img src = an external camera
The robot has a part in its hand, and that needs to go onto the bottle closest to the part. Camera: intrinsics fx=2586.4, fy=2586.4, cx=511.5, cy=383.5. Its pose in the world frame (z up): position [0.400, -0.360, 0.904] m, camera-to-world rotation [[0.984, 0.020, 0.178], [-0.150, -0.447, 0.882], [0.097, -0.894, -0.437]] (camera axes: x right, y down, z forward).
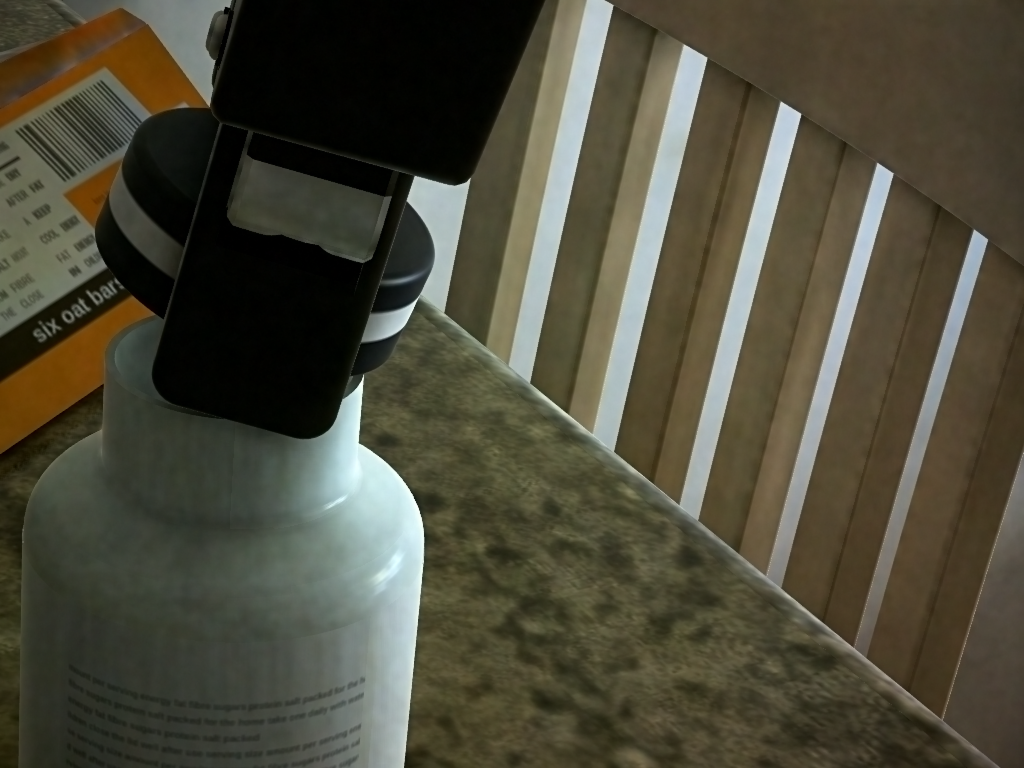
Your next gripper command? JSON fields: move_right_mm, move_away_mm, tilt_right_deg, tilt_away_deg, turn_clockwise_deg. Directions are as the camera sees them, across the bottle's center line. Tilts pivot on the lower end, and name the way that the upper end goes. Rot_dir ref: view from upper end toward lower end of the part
{"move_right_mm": -0.8, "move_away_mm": -7.4, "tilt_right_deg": -19, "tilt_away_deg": 2, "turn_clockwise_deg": 0}
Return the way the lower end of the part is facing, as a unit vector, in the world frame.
[-0.32, 0.06, -0.95]
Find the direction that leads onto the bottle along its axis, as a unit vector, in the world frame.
[0.00, 0.00, -1.00]
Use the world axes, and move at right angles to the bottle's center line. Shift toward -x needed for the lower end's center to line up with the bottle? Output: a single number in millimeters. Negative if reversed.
1.4
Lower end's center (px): (245, 286)
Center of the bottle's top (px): (235, 360)
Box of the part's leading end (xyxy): [93, 199, 393, 380]
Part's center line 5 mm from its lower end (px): (260, 253)
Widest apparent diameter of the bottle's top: 258 px
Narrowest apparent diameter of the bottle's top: 112 px
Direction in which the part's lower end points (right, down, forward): [-0.42, 0.81, 0.41]
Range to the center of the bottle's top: 31.8 cm
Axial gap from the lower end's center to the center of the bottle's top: 6.6 mm
